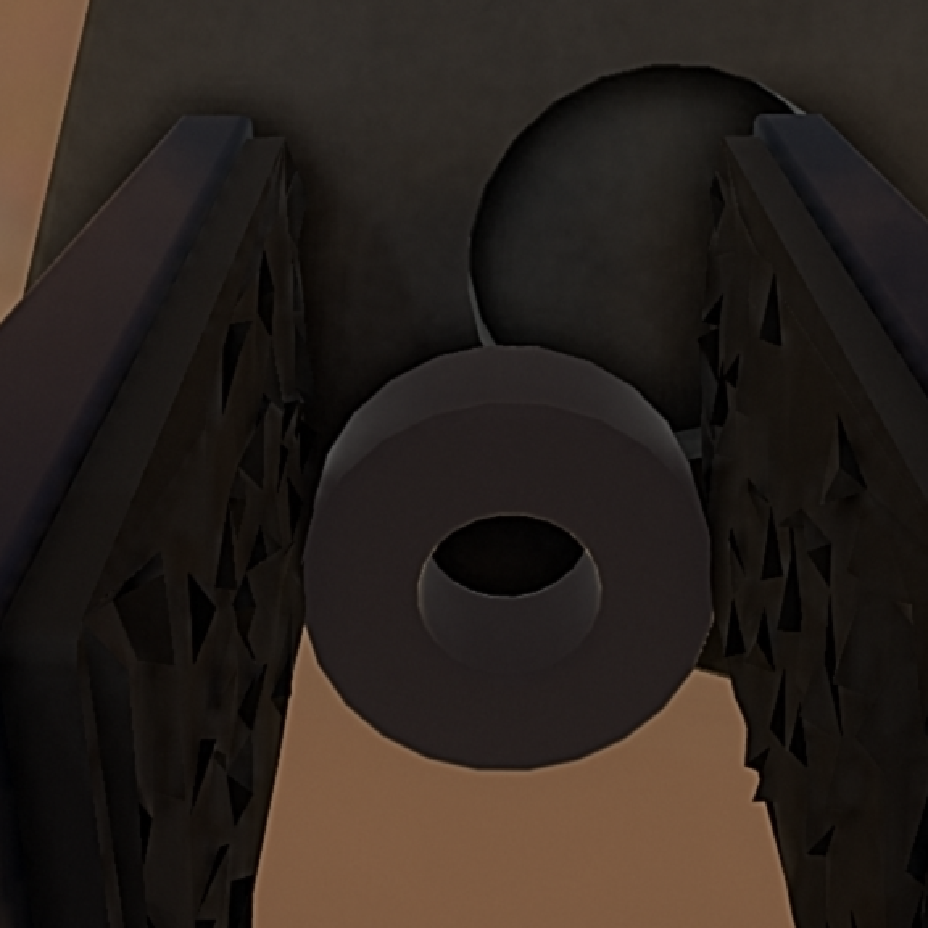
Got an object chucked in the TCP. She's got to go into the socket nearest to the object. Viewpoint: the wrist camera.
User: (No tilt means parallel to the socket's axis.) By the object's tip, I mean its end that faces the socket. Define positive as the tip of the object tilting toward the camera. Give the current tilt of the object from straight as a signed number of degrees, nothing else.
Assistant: 6.0
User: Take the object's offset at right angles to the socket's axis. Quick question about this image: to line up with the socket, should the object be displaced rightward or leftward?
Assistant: It should be displaced rightward.
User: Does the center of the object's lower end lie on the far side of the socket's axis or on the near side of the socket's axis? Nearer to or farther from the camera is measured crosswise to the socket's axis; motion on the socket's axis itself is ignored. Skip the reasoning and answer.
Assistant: far side
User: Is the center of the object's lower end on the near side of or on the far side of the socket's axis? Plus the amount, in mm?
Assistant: 12.0 mm to the far side
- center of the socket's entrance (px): [669, 270]
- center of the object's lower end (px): [506, 520]
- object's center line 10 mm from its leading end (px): [509, 601]
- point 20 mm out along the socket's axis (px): [714, 349]
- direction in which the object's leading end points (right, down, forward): [-0.05, -0.39, 0.92]
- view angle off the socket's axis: 12.8°
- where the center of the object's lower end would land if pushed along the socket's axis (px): [506, 500]
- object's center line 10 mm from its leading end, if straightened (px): [509, 583]
